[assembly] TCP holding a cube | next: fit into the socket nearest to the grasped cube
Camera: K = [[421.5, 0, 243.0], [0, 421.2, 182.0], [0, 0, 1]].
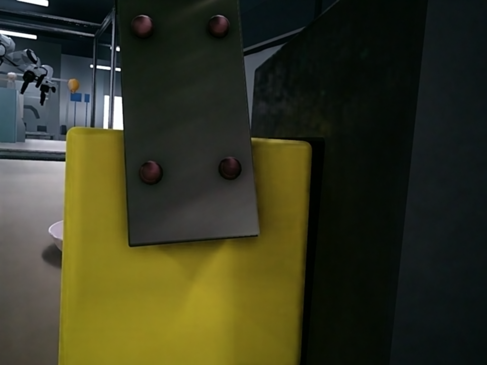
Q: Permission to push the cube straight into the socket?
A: Not yet. Turn the cube 3° clockwise, as seen from its tail end. Then push it straight in.

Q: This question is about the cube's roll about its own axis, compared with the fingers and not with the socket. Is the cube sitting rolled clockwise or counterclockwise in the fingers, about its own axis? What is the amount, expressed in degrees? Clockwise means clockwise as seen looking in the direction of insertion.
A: Clockwise, 10°

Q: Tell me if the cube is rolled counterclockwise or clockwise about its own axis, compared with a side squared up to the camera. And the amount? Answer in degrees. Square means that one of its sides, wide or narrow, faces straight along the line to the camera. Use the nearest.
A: Clockwise, 9°
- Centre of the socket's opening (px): (281, 236)
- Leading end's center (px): (280, 237)
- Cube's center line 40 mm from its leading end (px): (125, 233)
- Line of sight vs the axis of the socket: 75°
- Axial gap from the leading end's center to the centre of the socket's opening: 1 mm
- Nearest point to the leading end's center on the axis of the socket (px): (280, 236)
